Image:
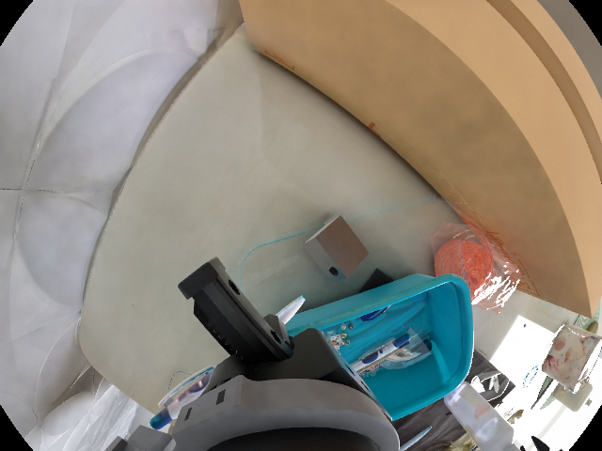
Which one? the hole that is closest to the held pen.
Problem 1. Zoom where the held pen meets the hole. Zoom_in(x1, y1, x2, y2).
zoom_in(270, 230, 370, 330)
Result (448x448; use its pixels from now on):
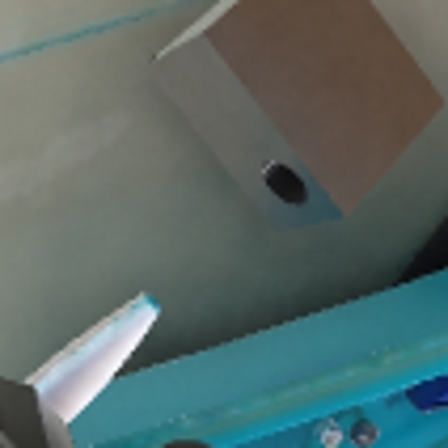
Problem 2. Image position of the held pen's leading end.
(153, 300)
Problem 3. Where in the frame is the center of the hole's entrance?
(284, 183)
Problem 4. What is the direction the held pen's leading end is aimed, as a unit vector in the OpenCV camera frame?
[0.68, -0.54, 0.50]
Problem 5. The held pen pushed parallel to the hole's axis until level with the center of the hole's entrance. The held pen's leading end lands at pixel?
(284, 169)
